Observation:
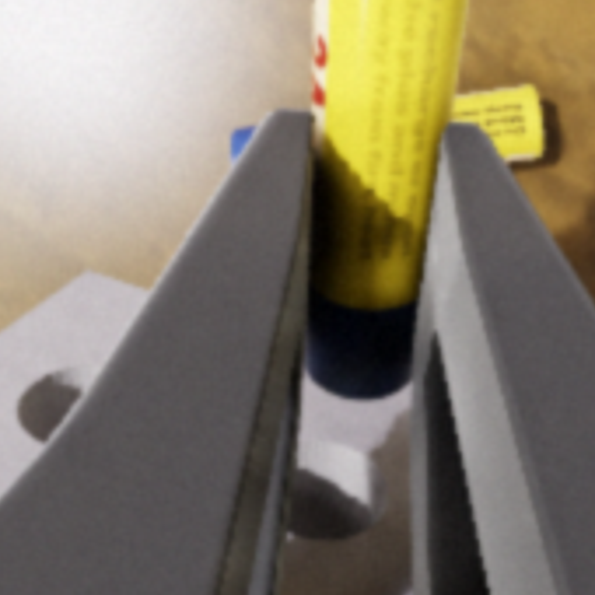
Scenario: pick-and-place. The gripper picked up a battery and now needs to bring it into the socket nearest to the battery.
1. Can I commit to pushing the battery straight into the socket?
Not yet. Tilt the battery's rear end 3.9 degrees right and 4.9 degrees to the far side, pivoting on its leading end. Shift the battery 1.7 mm left. Then slide it straight in.
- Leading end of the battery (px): (359, 371)
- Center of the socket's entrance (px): (321, 487)
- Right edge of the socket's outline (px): (388, 497)
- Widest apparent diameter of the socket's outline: 136 px
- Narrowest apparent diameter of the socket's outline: 99 px
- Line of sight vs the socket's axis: 45.3 degrees
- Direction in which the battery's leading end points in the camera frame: [-0.10, 0.80, 0.59]
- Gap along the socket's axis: 14.4 mm
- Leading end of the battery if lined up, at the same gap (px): (340, 371)
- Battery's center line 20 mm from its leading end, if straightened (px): (395, 168)
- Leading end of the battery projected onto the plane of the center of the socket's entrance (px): (338, 486)
